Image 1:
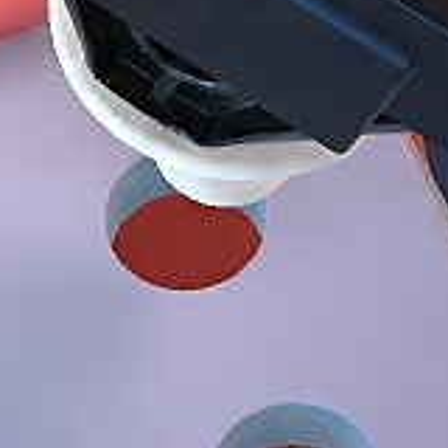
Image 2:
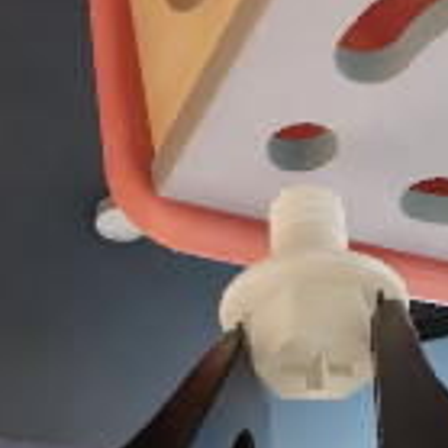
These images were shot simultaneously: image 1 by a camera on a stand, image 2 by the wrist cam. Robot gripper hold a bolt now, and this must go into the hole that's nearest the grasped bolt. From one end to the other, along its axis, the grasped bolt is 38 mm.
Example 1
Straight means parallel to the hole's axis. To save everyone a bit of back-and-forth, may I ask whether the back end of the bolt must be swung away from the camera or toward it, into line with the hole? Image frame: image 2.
Away
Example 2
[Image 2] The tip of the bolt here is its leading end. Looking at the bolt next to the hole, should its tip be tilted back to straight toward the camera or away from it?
Its tip should be tilted back toward the camera.
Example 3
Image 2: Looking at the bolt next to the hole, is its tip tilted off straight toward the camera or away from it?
Its tip is tilted off away from the camera.
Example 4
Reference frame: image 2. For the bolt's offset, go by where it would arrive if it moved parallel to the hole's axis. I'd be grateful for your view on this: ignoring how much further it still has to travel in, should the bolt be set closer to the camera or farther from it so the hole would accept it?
farther
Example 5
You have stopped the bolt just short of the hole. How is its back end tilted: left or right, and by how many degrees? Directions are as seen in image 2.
Left, 2°
